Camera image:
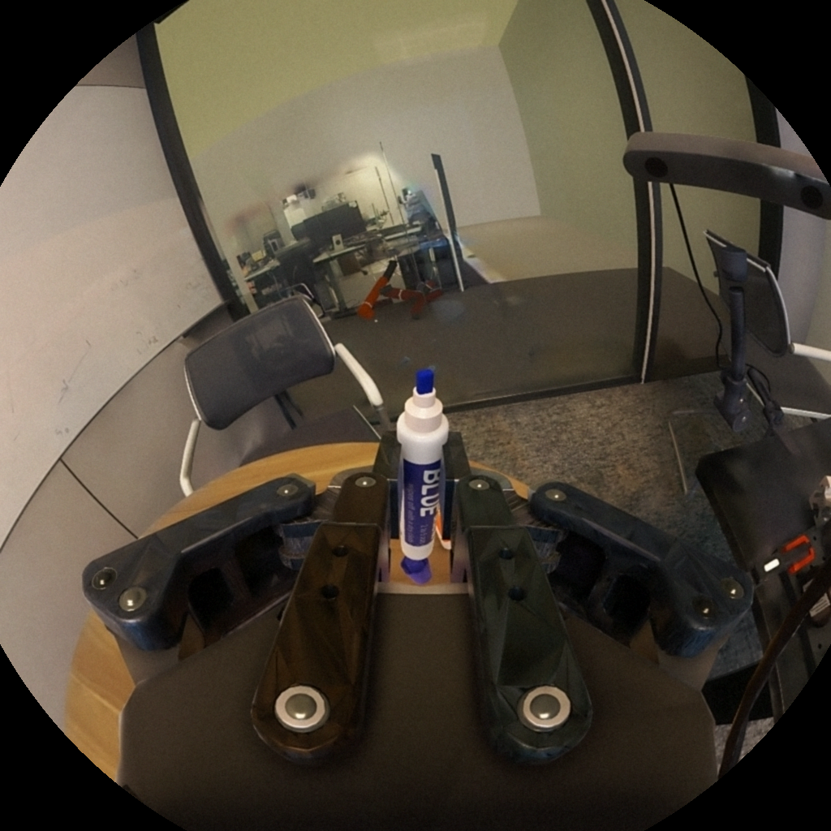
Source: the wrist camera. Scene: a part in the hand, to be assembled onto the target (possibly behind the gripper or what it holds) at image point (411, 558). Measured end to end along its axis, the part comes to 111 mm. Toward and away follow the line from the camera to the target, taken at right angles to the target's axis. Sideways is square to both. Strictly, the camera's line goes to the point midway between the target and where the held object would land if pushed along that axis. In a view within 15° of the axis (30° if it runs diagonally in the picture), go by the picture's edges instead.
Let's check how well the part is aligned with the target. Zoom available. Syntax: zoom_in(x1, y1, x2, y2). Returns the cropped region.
zoom_in(370, 490, 490, 610)
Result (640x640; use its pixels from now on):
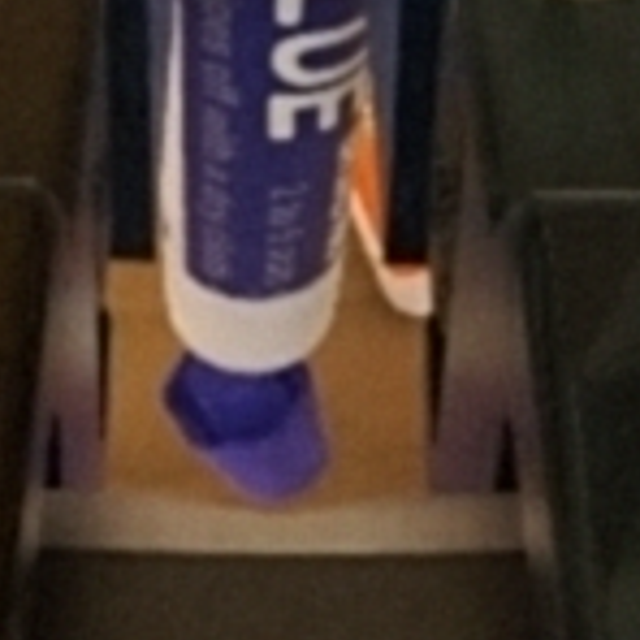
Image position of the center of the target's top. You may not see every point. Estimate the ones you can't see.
(223, 366)
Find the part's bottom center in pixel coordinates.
(250, 299)
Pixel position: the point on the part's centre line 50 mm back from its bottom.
(264, 24)
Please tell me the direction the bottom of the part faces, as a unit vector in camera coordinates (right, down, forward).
[-0.02, 0.75, 0.66]
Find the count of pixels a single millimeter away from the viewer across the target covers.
6.7
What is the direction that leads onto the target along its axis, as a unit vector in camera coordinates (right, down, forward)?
[0.25, 0.76, 0.60]
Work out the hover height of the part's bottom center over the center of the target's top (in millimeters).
40.9 mm
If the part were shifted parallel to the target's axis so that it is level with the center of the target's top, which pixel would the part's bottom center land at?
(335, 451)
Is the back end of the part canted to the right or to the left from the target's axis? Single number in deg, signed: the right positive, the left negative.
13
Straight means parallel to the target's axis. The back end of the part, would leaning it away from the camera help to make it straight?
Yes
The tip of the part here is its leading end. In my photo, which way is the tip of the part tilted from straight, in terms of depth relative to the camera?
Away from the camera
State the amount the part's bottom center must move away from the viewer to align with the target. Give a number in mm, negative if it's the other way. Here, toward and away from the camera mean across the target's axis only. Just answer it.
18.6
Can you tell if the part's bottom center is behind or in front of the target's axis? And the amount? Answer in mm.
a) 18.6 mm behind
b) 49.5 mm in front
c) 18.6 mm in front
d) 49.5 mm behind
c
